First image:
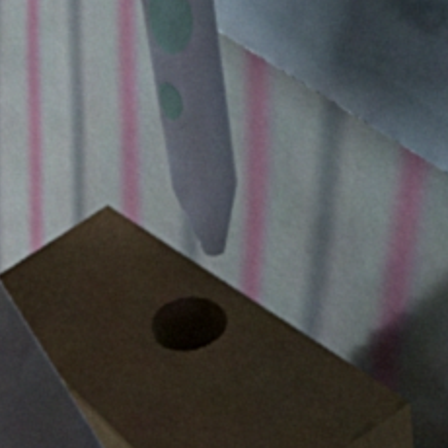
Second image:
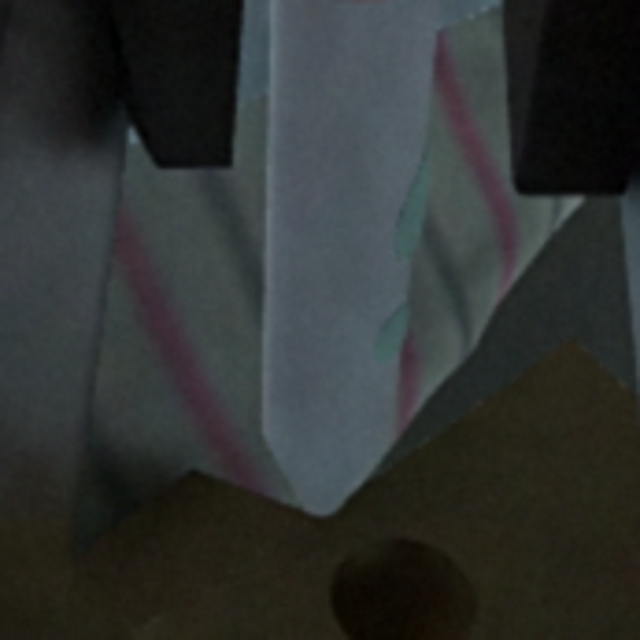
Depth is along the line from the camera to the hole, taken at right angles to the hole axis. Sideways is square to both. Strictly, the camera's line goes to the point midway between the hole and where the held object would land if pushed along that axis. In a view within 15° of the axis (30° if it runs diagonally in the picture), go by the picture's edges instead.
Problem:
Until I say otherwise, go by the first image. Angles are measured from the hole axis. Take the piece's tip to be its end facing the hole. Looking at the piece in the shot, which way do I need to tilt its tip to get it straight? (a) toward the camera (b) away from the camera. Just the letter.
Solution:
b
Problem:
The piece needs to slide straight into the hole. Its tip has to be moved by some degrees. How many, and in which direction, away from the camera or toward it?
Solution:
9 degrees, away from the camera.
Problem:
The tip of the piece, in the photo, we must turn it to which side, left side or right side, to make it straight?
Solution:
right
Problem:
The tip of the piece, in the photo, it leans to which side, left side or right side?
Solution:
left
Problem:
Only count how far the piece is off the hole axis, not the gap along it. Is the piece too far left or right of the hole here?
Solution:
right
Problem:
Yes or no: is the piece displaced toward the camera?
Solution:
No
